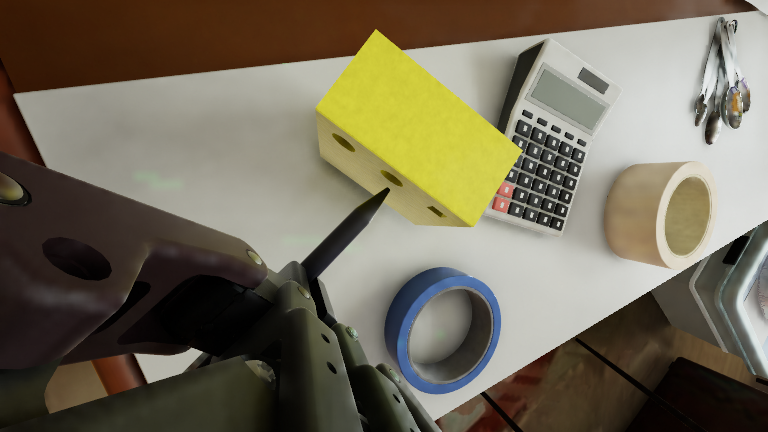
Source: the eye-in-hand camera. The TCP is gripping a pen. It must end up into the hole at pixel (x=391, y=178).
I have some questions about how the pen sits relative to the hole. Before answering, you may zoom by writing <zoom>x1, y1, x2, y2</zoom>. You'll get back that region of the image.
<zoom>330, 140, 440, 250</zoom>
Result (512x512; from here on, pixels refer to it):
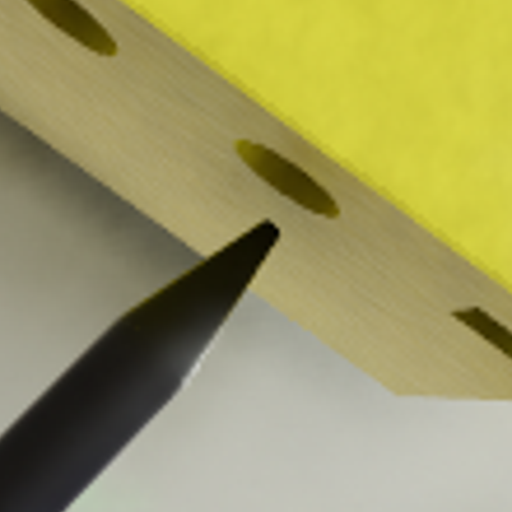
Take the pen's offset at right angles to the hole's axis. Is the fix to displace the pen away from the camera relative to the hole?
No
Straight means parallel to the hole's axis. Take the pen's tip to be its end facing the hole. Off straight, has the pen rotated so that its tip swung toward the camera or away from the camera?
Away from the camera
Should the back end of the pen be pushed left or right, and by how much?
Right, 9°
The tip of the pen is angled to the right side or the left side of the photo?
It is angled to the right side.
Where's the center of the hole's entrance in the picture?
[286, 179]
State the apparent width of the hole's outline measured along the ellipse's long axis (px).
129
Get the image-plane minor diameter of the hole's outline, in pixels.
32
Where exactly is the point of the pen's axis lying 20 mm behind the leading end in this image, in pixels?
[143, 359]
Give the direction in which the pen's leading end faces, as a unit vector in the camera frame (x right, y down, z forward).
[0.66, -0.70, 0.27]
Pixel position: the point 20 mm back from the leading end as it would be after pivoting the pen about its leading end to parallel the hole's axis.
[164, 382]
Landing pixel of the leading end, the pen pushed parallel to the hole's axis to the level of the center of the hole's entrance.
[284, 210]
